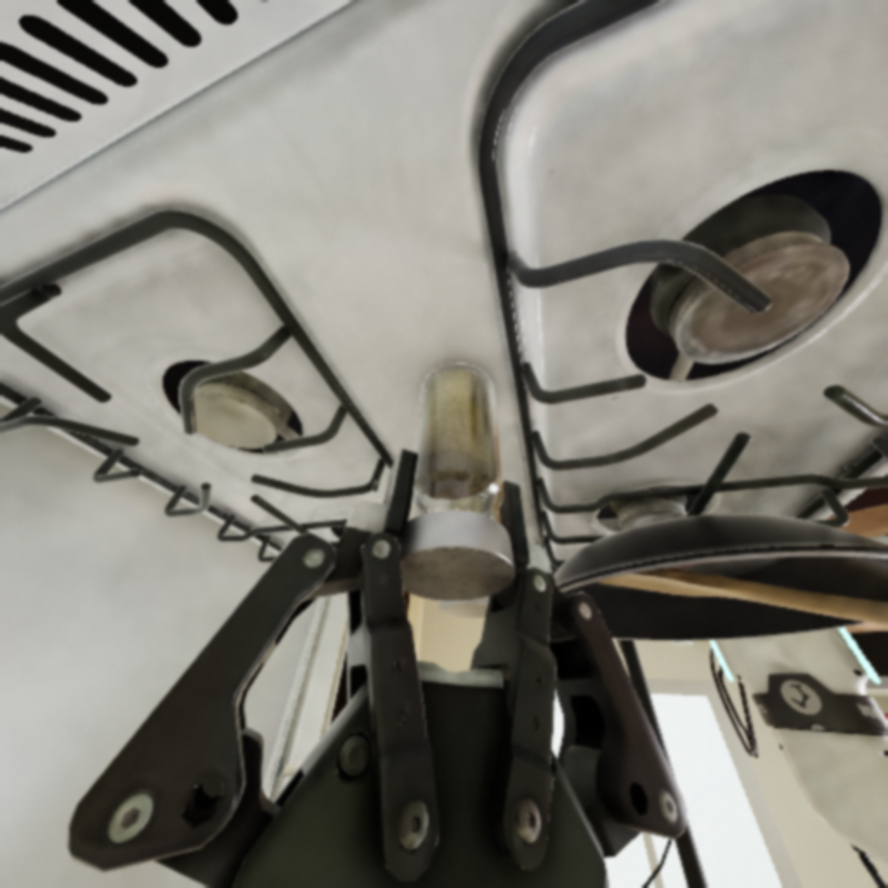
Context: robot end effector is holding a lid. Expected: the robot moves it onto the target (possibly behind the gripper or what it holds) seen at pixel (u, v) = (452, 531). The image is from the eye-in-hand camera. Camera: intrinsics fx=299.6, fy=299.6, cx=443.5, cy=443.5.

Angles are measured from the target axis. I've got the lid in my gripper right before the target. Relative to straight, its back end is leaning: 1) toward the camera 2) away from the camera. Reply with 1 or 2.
1
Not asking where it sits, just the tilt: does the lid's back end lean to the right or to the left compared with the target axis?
Right
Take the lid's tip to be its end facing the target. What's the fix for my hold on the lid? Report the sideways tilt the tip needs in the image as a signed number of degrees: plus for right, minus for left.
2.6°
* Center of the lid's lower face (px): [451, 542]
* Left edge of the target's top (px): [404, 528]
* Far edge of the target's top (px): [451, 549]
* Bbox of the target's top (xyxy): [405, 507, 500, 549]
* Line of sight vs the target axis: 65.2 degrees
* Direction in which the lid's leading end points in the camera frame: [0.01, -0.68, 0.73]
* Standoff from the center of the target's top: 6 mm
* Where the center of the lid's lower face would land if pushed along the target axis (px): [452, 529]
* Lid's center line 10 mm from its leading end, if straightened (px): [450, 568]
